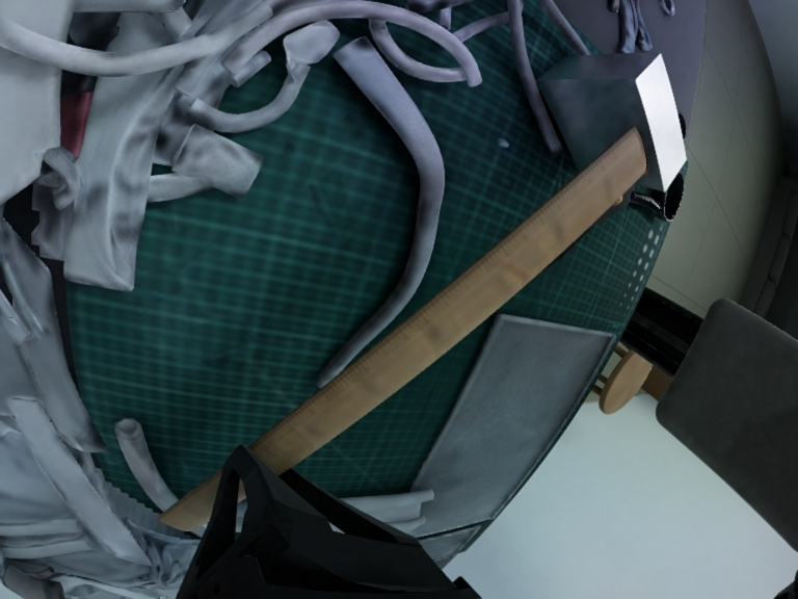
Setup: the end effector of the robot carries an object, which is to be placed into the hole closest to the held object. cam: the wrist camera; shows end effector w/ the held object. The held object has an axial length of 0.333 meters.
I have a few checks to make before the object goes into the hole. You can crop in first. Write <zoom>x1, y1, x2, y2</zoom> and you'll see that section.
<zoom>500, 50, 740, 290</zoom>
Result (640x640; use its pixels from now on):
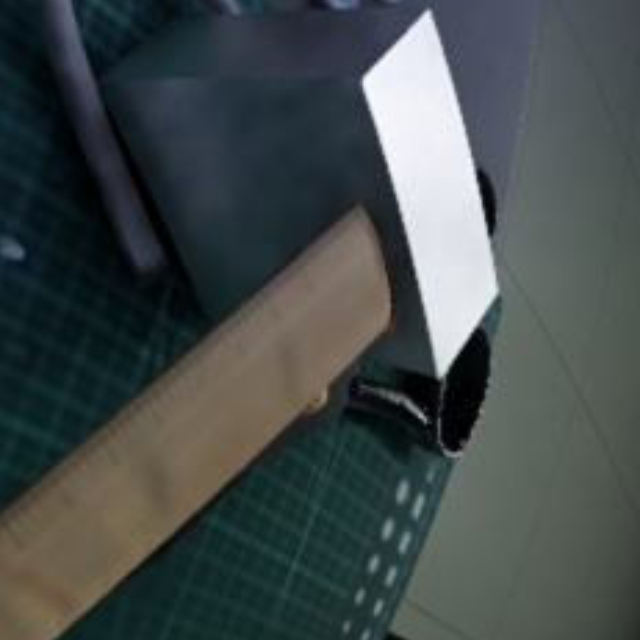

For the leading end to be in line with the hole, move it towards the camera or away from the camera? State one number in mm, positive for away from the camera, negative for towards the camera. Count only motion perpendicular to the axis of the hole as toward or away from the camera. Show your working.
Leading end at (378, 266), hole at (380, 270)
Gap along the axis ≈ 10.1 mm
Pushed straight in, it lands at (400, 238)
Its miss has a component of 37.6 px towards the camera
Scale that way ≈ 3.3 px/mm
Offset = 37.6 / 3.3 = 11.4 mm
Final answer: 11.4

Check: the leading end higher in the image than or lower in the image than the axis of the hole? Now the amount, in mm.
0.8 mm higher

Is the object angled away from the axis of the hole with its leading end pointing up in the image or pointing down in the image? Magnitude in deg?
5 deg down
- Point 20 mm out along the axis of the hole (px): (335, 328)
